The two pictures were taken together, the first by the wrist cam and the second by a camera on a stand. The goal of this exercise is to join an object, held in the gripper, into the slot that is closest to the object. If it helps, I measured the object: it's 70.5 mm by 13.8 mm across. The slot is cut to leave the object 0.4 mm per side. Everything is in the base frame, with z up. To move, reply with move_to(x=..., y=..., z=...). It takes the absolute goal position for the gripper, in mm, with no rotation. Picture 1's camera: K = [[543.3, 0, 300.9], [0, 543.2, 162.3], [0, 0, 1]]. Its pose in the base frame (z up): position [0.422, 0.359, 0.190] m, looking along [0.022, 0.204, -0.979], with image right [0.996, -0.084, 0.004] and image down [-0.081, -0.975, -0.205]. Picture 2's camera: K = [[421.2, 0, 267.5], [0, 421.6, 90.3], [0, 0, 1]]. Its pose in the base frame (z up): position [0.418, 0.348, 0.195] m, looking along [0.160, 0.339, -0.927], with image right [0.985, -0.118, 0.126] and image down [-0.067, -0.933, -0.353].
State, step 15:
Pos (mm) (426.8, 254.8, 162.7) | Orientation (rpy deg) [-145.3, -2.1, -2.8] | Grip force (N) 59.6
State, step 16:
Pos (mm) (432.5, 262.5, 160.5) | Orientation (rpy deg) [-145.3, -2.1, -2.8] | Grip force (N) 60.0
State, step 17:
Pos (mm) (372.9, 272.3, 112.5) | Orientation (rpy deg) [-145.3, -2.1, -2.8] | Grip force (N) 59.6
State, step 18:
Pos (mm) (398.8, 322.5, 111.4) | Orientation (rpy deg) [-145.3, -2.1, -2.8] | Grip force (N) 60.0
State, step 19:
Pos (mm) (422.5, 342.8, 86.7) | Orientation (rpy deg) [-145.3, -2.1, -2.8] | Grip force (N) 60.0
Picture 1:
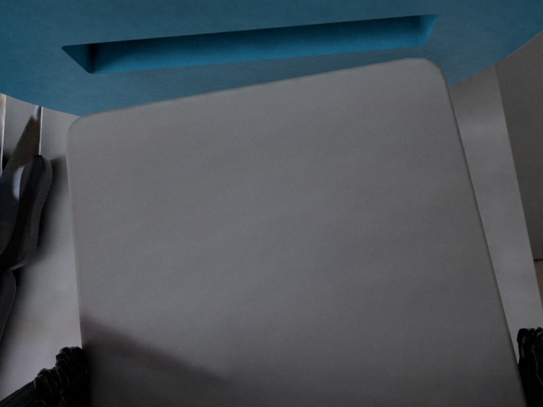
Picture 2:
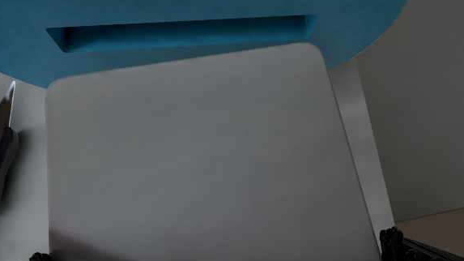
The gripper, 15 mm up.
move_to(x=422.5, y=342.8, z=101.7)
